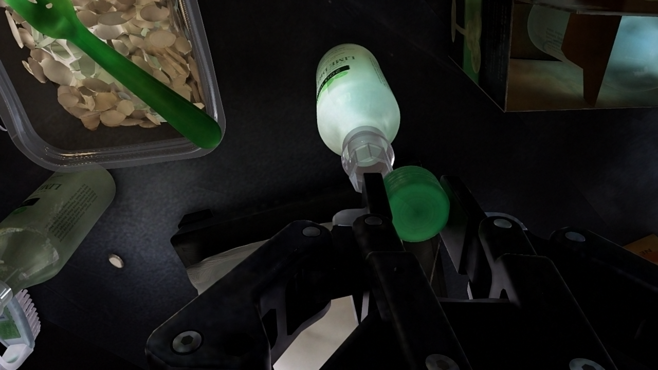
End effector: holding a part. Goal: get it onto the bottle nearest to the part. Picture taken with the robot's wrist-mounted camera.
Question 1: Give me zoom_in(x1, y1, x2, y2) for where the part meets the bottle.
zoom_in(330, 70, 510, 250)
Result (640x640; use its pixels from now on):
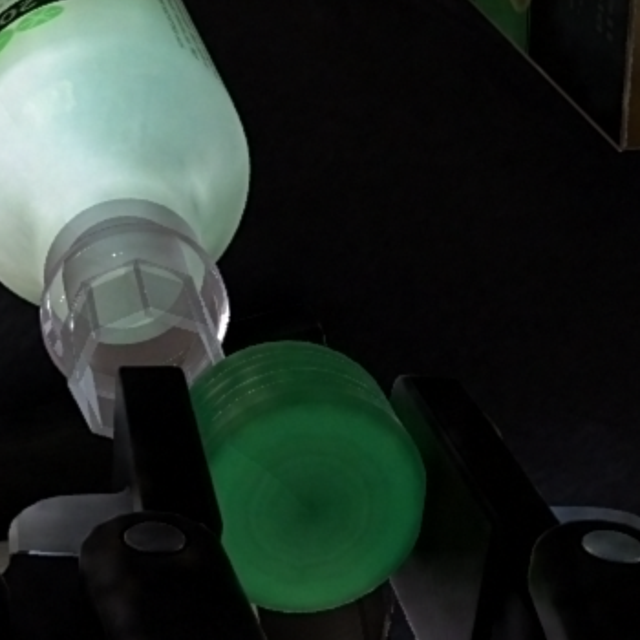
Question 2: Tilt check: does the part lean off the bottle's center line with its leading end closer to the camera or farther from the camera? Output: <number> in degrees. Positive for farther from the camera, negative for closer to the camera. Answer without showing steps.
9.8
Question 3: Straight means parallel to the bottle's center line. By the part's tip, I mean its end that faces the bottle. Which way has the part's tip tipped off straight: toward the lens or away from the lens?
Away from the lens, by 9.8°.
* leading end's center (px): (277, 443)
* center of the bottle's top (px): (149, 379)
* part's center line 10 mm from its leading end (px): (293, 478)
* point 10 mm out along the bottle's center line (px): (159, 421)
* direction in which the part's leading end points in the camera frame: [0.00, -0.35, 0.93]
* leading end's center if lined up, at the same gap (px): (170, 468)
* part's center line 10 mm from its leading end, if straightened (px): (295, 492)
